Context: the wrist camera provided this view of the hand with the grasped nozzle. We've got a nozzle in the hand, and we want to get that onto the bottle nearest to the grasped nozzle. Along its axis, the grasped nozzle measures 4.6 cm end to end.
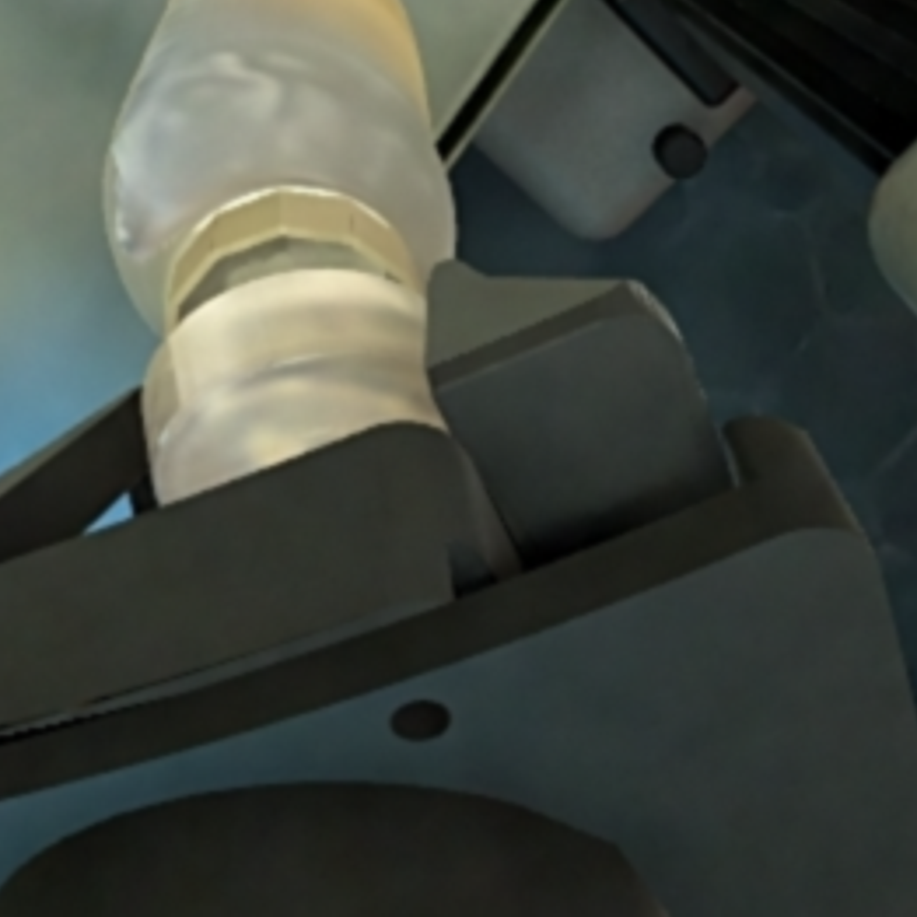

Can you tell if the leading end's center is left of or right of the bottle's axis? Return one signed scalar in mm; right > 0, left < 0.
0.3
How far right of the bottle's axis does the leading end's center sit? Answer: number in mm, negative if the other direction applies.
0.3
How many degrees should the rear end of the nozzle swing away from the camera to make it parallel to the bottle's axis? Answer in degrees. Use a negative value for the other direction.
-19
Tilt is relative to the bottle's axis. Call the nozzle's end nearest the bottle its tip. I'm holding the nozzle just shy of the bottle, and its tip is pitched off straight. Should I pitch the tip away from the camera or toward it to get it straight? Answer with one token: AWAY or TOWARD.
AWAY
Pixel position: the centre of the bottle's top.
(297, 354)
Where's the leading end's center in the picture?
(300, 381)
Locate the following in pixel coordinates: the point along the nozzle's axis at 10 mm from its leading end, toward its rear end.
(309, 436)
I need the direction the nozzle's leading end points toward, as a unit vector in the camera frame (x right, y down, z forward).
[-0.13, -0.60, 0.79]
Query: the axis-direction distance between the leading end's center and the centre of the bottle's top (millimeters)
8.0 mm
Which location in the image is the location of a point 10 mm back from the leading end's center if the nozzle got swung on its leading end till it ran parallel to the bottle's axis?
(300, 417)
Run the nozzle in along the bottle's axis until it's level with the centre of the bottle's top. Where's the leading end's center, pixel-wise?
(299, 354)
